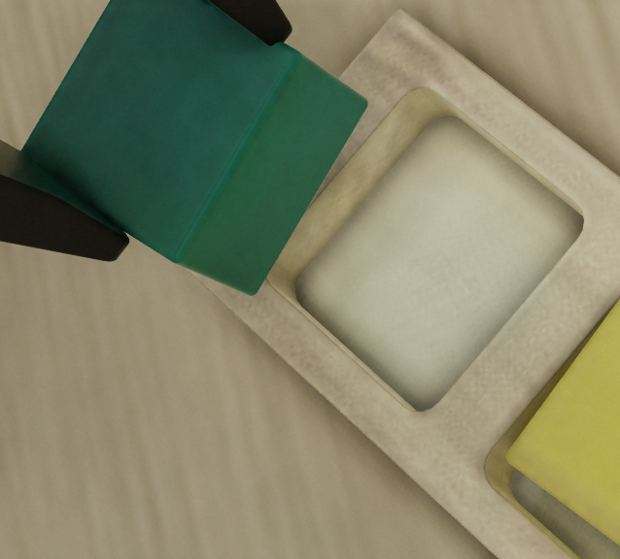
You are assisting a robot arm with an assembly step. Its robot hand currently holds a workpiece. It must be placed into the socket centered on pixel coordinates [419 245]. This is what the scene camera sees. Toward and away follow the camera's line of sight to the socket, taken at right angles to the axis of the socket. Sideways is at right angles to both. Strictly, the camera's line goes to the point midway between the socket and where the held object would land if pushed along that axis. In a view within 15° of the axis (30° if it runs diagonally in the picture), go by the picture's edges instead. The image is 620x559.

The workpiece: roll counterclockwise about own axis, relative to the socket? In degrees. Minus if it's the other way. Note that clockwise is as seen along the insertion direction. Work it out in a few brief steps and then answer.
Across its leading end, its midline runs from [176, 249] to [291, 55]
Matched to the socket, that would run from [165, 241] to [303, 64]
So it's rolled about 8° counterclockwise
Final answer: 8
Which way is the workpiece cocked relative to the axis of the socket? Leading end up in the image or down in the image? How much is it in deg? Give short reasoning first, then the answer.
Leading end at [234, 152]
20 mm back along its center line: [169, 116]
If it were straight, that would be at [171, 102]
The difference has a component of 11.9 px down in the image
At about 7.11 px/mm, that's 11.9 / 7.11 = 1.7 mm
Its tail end leans asin(1.7 / 20) = 5° that way, so its leading end points up in the image
Final answer: 5 deg up
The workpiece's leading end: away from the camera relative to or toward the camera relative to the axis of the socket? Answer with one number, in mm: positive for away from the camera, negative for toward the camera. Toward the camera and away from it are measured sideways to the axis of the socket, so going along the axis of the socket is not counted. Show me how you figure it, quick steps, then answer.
Leading end at [234, 152], socket at [419, 245]
Gap along the axis ≈ 21.1 mm
Pushed straight in, it lands at [293, 200]
Its miss has a component of 126.2 px away from the camera
Scale that way ≈ 5.57 px/mm
Offset = 126.2 / 5.57 = 22.7 mm
Final answer: 22.7
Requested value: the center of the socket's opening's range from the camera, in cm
33.7 cm
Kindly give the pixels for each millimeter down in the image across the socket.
6.5
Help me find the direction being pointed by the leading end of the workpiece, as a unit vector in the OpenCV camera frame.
[0.36, 0.20, 0.91]
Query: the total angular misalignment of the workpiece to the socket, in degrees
6
